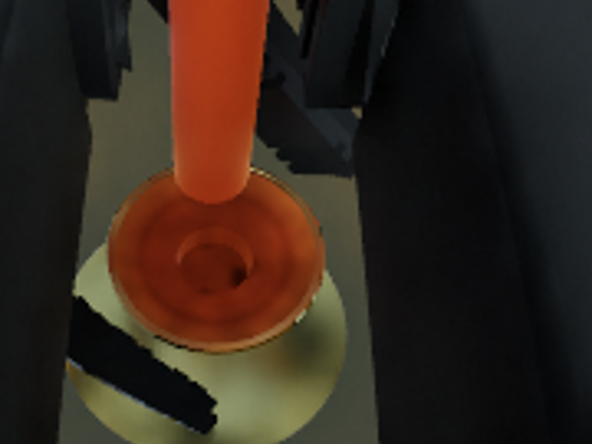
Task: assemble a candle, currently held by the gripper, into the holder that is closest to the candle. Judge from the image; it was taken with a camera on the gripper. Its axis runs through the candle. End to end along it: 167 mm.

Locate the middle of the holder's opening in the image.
[215, 251]
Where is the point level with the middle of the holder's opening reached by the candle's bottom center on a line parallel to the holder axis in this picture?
[209, 193]
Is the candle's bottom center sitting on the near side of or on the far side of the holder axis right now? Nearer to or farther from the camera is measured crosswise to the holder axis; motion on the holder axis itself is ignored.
far side
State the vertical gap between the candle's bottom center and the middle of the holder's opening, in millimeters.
8.4
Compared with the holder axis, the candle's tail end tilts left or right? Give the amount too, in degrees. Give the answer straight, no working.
1° left
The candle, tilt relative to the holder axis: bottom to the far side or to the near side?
near side
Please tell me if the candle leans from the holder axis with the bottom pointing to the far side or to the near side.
near side
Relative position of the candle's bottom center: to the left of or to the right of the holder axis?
left
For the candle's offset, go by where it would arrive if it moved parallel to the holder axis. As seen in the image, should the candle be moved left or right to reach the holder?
Right
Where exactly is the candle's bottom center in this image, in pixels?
[211, 174]
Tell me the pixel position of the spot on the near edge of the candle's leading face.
[207, 205]
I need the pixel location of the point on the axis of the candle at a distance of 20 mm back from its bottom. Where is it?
[214, 111]
